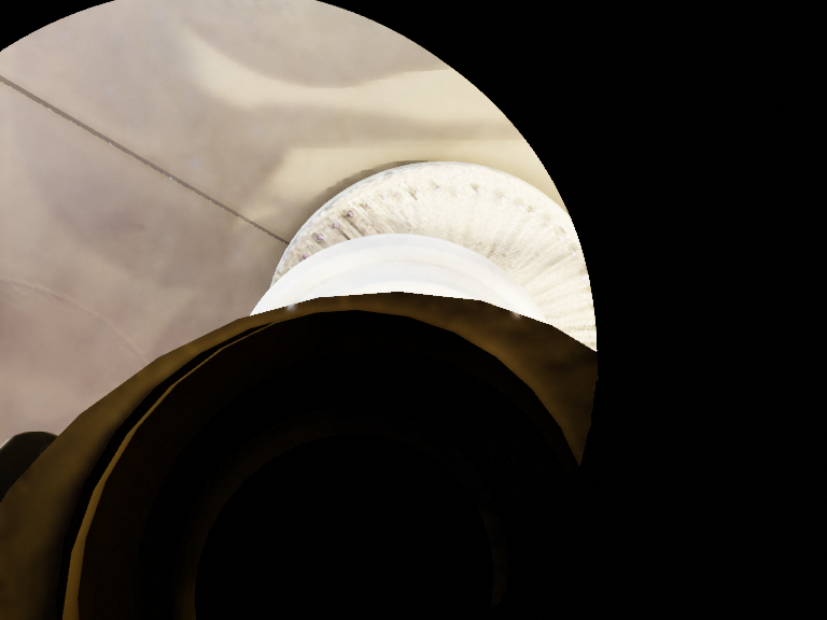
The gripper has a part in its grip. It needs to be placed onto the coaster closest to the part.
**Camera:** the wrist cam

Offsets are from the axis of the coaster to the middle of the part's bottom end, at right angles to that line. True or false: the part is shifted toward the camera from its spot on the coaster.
False
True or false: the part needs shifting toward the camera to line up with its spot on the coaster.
True
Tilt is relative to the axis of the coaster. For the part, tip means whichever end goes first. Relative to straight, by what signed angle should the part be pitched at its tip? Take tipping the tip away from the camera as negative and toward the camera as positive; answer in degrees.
+7.5°
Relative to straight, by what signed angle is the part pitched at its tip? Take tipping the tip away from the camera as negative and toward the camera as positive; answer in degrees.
-7.5°
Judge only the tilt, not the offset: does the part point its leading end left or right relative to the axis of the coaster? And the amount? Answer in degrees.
Right, 1.0°
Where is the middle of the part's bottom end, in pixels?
(397, 399)
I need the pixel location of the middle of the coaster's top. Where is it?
(439, 339)
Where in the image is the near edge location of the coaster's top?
(404, 169)
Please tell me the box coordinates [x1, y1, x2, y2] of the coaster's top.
[263, 165, 607, 480]
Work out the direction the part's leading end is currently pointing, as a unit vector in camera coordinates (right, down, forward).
[-0.05, -0.27, 0.96]
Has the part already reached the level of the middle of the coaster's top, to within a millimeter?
No
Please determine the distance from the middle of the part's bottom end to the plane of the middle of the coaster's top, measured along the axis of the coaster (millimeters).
23.0 mm
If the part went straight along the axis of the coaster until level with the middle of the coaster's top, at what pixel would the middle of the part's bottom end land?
(391, 360)
